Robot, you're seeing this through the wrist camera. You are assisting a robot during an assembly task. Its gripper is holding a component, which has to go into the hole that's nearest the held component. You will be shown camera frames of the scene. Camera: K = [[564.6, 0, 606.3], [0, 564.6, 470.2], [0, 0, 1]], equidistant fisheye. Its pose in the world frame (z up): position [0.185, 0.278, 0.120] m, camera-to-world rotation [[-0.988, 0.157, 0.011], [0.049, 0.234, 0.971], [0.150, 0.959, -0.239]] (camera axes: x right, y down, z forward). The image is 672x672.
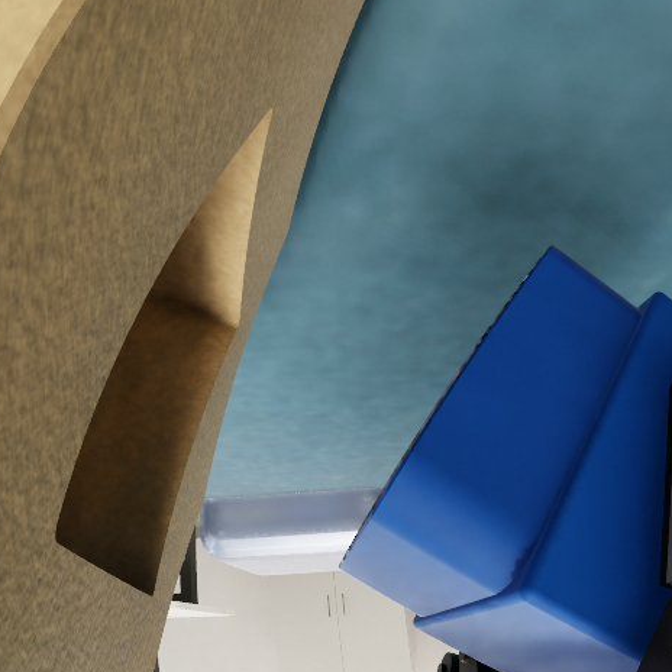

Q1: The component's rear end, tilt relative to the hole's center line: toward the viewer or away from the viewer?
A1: Toward

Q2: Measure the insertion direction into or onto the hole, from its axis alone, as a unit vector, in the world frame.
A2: [0.75, -0.60, -0.26]

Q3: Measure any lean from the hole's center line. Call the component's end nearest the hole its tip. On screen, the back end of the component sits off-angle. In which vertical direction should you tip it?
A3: Up

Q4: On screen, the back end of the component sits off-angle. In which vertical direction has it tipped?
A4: Down

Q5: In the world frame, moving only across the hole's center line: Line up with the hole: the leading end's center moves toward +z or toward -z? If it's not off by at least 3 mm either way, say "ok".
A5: +z

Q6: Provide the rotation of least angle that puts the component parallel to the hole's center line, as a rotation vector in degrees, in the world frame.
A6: [-12, -14, -3]

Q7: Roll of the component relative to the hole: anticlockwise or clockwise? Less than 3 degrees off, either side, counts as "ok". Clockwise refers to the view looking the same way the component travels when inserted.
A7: ok

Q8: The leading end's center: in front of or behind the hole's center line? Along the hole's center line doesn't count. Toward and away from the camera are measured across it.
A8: Behind

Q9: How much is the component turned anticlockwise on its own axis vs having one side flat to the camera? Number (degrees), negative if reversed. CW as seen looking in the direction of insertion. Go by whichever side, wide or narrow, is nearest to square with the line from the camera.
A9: -28

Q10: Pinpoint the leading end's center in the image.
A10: (430, 414)

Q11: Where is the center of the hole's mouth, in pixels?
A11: (178, 384)

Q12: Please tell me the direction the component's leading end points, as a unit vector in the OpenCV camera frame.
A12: [-0.78, -0.53, -0.32]

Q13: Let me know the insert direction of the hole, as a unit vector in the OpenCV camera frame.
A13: [-0.81, -0.27, -0.51]

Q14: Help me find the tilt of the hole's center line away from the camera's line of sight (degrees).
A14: 77

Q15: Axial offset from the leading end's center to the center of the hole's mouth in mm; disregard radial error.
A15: 45.5 mm

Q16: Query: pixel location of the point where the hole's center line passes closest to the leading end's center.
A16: (423, 461)

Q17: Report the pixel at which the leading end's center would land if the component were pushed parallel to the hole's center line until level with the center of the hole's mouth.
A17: (201, 338)

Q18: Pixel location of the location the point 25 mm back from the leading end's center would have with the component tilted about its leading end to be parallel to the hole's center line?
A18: (545, 452)
